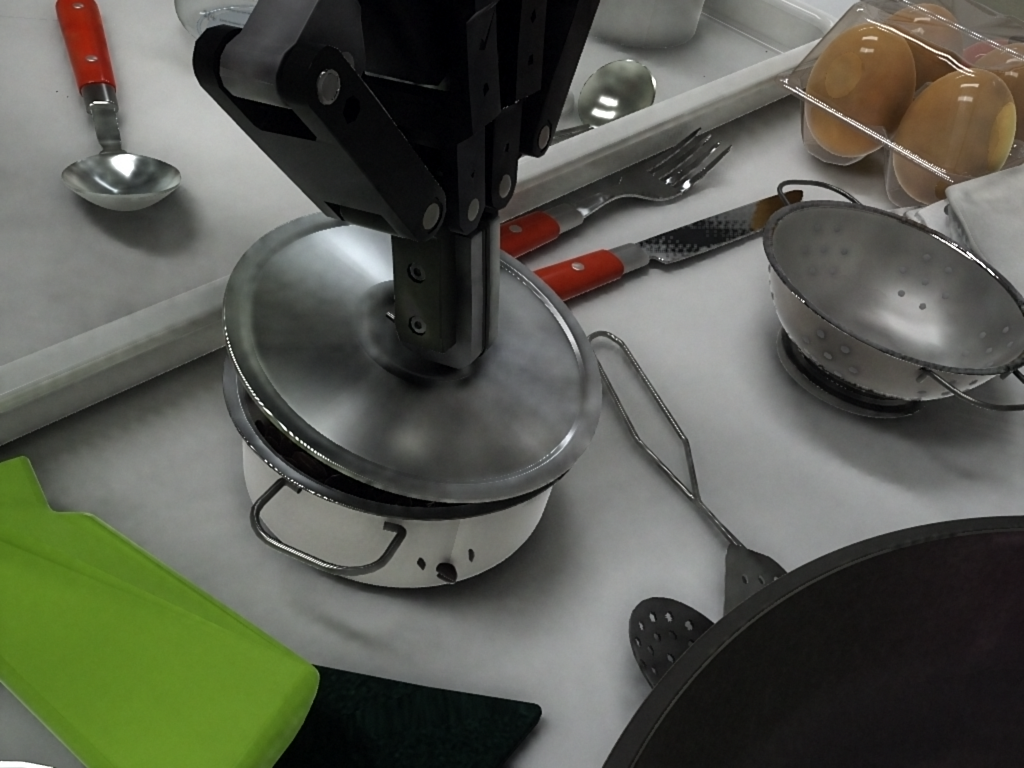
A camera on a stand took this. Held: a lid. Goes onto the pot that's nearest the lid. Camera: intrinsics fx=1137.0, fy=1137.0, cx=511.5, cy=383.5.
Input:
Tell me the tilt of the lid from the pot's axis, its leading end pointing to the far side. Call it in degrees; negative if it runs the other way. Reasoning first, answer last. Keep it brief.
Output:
If it were straight, the lid would be seen about 51° from end-on
It's seen about 47° from end-on
Its top leans 51 - 47 = 4° to the near side, so its leading end points to the far side
=> 4

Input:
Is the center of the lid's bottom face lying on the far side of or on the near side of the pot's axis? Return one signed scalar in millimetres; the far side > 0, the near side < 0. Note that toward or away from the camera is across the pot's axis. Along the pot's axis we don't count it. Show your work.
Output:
Leading end at [419, 344], pot at [412, 380]
Gap along the axis ≈ 18.3 mm
Pushed straight on, it lands at [411, 397]
Its miss has a component of 16.8 px to the near side
Scale that way ≈ 2.45 px/mm
Offset = 16.8 / 2.45 = 6.9 mm
=> -6.9

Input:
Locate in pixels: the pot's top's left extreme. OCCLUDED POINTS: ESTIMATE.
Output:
[225, 351]

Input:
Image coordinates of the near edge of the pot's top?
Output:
[390, 517]

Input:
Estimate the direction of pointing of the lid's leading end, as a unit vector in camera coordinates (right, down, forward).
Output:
[-0.35, 0.65, 0.67]

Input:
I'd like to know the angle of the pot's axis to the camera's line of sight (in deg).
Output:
49

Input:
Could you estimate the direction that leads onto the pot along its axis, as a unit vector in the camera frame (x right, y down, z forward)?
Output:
[-0.17, 0.75, 0.64]

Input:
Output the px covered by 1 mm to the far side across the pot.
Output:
2.4
